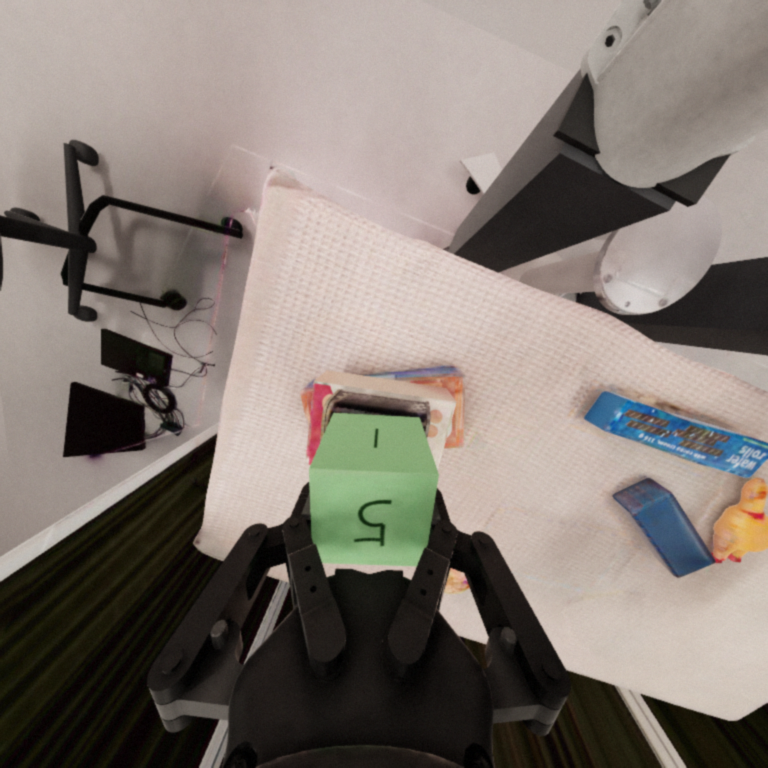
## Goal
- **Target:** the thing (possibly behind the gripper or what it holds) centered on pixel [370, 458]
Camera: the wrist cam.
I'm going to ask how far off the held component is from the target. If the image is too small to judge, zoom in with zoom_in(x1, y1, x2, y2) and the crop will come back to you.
zoom_in(290, 350, 490, 550)
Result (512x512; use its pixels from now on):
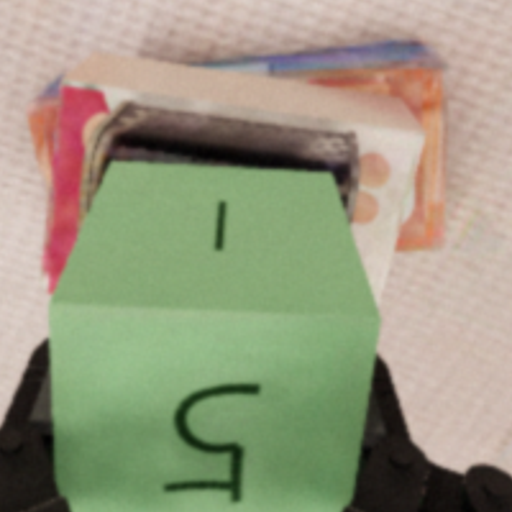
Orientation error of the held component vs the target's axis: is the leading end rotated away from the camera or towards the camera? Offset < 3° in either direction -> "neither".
neither
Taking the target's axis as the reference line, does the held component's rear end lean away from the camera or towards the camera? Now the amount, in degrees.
Away, 1°
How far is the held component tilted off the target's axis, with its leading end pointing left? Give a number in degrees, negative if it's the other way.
3
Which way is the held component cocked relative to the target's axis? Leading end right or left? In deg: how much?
Left, 3°
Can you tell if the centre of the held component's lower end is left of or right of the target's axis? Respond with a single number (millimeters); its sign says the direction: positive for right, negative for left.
2.5
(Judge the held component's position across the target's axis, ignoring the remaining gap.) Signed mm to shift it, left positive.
2.5 mm
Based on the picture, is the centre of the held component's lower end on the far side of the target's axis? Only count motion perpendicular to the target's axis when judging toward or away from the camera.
No
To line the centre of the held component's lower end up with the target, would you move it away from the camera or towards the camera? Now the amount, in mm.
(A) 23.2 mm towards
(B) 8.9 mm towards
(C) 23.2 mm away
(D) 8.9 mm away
D
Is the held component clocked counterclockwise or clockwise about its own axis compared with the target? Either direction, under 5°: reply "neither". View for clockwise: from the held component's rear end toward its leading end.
neither
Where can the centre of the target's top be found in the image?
(206, 278)
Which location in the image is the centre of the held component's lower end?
(216, 261)
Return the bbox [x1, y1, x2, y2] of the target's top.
[69, 154, 359, 389]
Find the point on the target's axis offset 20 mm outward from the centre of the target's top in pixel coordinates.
(200, 316)
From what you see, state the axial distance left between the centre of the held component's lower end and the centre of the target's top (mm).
3.0 mm
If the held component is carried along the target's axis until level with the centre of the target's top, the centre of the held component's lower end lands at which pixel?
(217, 256)
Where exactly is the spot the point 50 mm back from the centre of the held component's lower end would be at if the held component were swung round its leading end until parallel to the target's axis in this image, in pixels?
(200, 372)
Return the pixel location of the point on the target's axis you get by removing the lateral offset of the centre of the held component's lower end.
(205, 283)
